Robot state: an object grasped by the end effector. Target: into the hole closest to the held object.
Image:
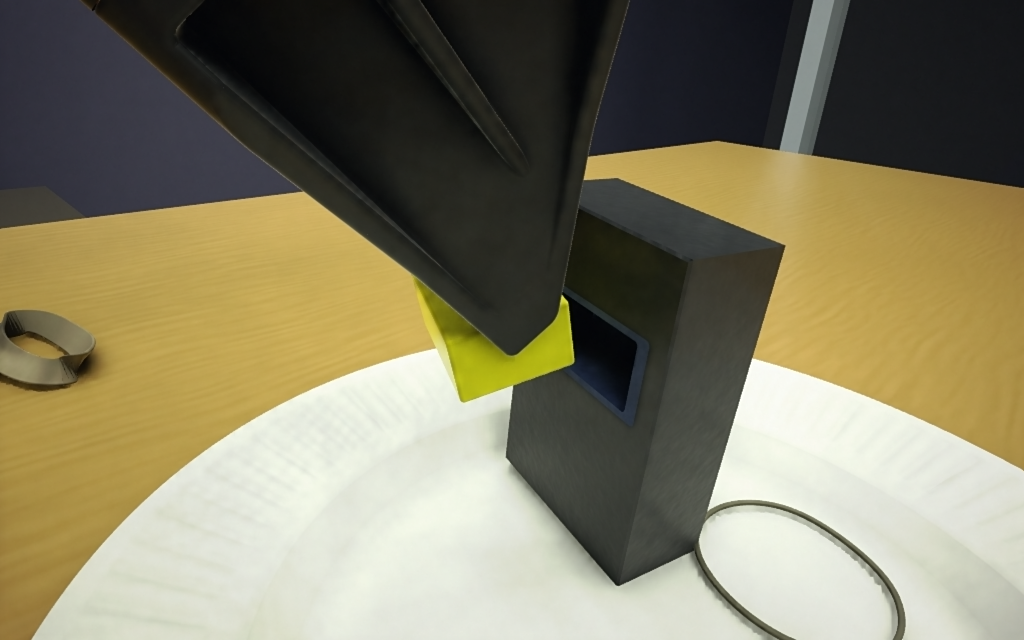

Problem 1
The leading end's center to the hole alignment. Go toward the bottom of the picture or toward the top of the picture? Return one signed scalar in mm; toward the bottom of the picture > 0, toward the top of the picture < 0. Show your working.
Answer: Leading end at (543, 296), hole at (584, 344)
Gap along the axis ≈ 8.0 mm
Pushed straight in, it lands at (573, 291)
Its miss has a component of 54.2 px toward the top of the picture
Scale that way ≈ 4.47 px/mm
Offset = 54.2 / 4.47 = 12.1 mm
Final answer: 12.1

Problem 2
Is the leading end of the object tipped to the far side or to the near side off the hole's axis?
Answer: Near side

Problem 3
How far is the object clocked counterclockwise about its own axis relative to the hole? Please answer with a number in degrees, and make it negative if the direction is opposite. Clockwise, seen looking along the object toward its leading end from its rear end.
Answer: -3

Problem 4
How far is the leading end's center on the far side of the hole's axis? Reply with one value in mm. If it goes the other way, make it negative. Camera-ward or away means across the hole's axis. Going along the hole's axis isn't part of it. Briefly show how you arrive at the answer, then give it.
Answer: Leading end at (543, 296), hole at (584, 344)
Gap along the axis ≈ 8.0 mm
Pushed straight in, it lands at (573, 291)
Its miss has a component of 0.9 px to the far side
Scale that way ≈ 2.61 px/mm
Offset = 0.9 / 2.61 = 0.3 mm
Final answer: 0.3

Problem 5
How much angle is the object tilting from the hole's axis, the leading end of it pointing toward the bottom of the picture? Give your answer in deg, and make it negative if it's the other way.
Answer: -7

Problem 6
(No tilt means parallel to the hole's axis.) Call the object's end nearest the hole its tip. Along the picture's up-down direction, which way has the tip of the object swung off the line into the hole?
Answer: Upward

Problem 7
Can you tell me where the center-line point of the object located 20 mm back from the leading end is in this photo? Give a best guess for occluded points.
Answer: (456, 325)

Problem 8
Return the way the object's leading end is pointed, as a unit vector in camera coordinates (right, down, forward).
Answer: [0.93, -0.31, 0.20]

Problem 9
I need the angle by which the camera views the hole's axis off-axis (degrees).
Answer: 55 deg

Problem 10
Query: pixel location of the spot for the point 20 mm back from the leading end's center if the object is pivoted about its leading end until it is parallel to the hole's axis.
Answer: (460, 310)
